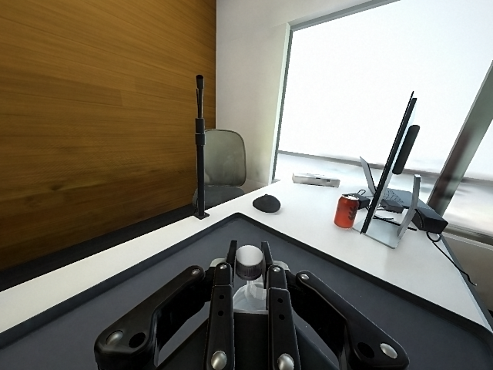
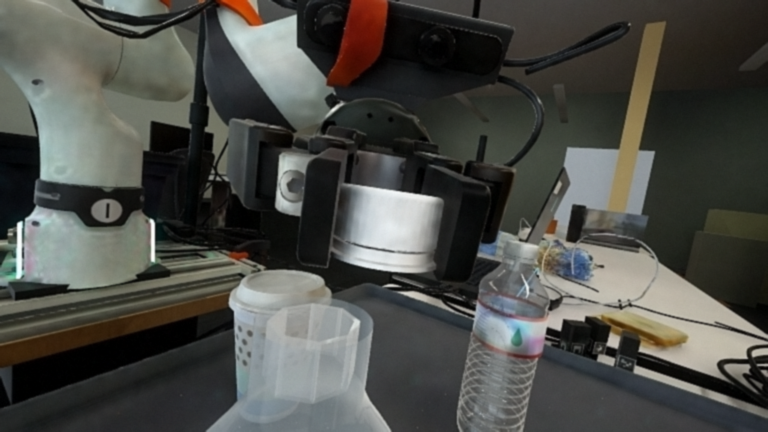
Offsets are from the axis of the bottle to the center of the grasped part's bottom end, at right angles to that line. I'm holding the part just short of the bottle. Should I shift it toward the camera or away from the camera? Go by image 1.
I should shift it away from the camera.
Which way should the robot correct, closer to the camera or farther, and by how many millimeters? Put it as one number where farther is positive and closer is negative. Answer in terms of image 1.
+4.3 mm
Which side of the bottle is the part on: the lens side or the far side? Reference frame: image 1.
the lens side
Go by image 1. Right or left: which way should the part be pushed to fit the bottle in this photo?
It should be pushed to the right.
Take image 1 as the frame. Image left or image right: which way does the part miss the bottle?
Image left
